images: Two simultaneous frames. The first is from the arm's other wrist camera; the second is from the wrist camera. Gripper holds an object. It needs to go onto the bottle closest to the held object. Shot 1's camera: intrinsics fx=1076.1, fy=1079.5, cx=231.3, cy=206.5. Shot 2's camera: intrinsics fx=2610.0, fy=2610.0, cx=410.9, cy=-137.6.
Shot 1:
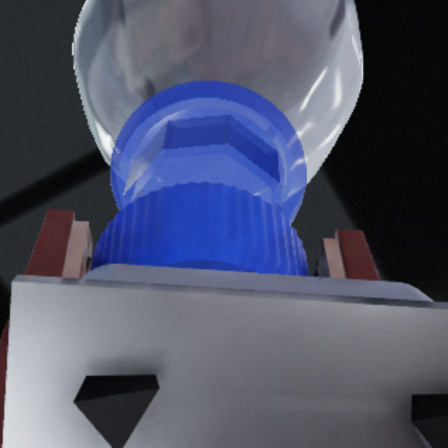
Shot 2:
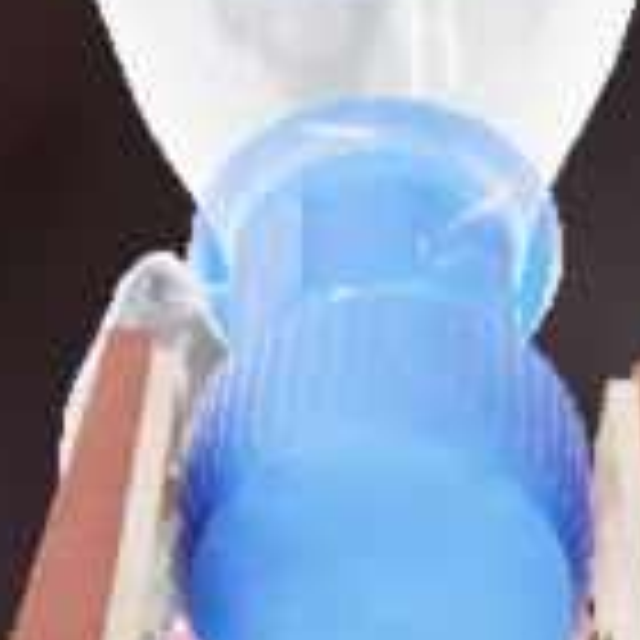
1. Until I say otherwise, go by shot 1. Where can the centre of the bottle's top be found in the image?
(204, 219)
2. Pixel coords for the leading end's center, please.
(199, 275)
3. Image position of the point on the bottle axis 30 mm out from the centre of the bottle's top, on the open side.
(195, 323)
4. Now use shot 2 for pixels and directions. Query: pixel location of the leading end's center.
(386, 462)
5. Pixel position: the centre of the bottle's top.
(380, 385)
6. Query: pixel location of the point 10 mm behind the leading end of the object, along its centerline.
(383, 546)
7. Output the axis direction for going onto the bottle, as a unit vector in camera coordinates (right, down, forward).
[-0.03, -0.50, 0.86]
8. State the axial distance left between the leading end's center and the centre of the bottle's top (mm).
12 mm
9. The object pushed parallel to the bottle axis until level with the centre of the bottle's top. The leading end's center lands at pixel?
(382, 356)
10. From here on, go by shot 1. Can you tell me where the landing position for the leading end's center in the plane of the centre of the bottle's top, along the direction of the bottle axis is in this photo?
(202, 237)
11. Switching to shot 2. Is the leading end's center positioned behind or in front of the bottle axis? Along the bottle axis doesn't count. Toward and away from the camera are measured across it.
in front
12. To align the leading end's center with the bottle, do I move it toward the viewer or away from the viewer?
away
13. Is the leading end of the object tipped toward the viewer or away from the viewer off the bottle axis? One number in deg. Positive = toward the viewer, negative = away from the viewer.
-7
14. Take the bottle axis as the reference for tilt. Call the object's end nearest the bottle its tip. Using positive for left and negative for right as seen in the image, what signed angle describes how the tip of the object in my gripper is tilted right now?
-3°
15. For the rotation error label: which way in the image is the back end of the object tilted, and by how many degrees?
Left, 3°
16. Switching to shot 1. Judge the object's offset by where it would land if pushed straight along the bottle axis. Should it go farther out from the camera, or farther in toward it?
Farther in toward the camera, 3 mm.
